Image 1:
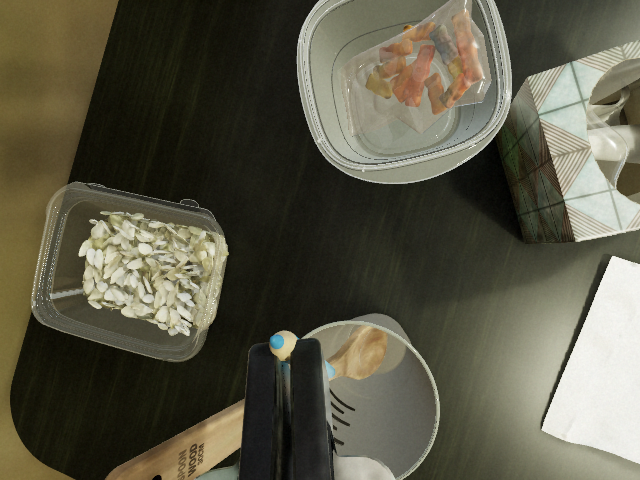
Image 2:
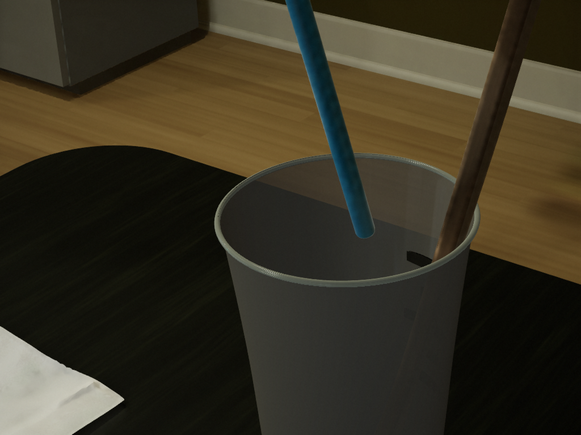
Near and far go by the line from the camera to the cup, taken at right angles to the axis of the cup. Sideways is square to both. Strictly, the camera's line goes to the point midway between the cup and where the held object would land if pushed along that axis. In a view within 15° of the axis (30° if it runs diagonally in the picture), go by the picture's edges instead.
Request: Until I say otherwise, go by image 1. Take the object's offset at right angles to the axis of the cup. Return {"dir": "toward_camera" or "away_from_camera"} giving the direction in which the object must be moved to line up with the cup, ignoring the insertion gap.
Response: {"dir": "away_from_camera"}
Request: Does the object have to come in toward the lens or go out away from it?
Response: out
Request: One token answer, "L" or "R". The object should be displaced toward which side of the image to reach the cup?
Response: R
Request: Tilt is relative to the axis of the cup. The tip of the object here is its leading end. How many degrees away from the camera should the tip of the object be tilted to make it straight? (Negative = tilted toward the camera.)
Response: -18°
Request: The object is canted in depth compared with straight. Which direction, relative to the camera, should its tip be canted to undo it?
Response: Toward the camera
